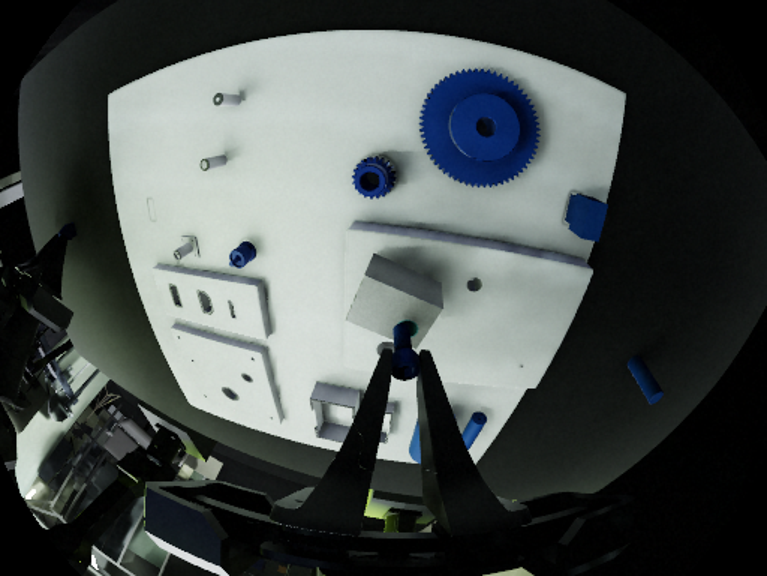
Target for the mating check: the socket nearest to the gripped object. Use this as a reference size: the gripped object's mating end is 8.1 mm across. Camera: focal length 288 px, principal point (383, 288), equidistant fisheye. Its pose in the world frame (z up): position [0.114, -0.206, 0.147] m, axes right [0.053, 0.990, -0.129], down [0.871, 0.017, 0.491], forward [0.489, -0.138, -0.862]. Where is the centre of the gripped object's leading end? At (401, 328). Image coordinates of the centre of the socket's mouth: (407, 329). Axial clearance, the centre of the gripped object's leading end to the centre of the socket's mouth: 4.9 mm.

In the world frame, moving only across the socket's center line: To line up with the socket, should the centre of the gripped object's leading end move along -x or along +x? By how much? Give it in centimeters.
0.38 cm +x

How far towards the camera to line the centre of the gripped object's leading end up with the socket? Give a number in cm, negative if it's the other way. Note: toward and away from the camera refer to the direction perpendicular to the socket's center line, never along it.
-0.35

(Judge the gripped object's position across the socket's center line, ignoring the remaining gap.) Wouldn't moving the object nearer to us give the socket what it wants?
No

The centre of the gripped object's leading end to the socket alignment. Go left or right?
right

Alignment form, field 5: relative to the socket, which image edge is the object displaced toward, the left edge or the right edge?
Left edge

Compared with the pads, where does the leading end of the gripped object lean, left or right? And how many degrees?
3.4° left

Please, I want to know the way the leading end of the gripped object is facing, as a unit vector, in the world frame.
[-0.04, -0.15, -0.99]

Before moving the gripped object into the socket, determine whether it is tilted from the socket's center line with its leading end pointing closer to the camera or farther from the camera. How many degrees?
1.3° closer

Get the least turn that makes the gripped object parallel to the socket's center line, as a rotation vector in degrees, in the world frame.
[8, -2, 0]

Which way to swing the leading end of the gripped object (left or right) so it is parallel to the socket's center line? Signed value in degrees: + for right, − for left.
8.6

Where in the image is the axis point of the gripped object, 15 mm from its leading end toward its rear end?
(403, 349)

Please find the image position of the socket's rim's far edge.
(406, 336)

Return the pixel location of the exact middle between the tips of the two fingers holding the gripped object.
(402, 352)

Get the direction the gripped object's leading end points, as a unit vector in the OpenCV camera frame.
[-0.02, -0.52, 0.85]

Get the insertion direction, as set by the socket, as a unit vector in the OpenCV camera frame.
[0.13, -0.49, 0.86]

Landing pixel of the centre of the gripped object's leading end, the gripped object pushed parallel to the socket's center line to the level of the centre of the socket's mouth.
(401, 322)

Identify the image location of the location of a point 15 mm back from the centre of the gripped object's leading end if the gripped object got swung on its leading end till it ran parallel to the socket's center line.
(398, 348)
